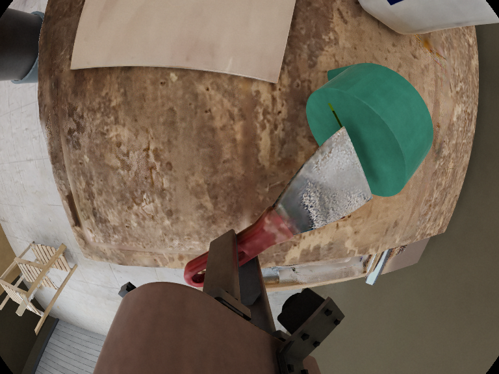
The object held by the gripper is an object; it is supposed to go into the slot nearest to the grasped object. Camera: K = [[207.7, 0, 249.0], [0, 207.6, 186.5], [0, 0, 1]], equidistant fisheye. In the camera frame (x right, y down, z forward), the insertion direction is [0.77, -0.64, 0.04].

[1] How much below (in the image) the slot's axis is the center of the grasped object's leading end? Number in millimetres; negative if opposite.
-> 18.8
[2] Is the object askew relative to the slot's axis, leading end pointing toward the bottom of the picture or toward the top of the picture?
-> Down
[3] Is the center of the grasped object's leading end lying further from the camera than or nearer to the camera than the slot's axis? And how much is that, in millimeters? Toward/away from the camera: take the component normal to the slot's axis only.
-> 14.6 mm nearer
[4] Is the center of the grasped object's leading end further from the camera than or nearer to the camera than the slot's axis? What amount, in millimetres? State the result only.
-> 14.6 mm nearer
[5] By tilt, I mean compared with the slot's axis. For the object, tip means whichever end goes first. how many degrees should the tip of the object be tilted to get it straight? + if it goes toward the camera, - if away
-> -7.0°
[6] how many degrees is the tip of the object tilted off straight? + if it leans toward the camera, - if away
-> +7.0°
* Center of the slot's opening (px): [351, 147]
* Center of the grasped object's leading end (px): [361, 165]
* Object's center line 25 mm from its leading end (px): [340, 181]
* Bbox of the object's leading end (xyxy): [343, 126, 373, 197]
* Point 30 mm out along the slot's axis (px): [331, 165]
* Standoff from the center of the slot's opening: 14.1 mm
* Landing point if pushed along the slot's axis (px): [369, 156]
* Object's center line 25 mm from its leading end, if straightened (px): [343, 182]
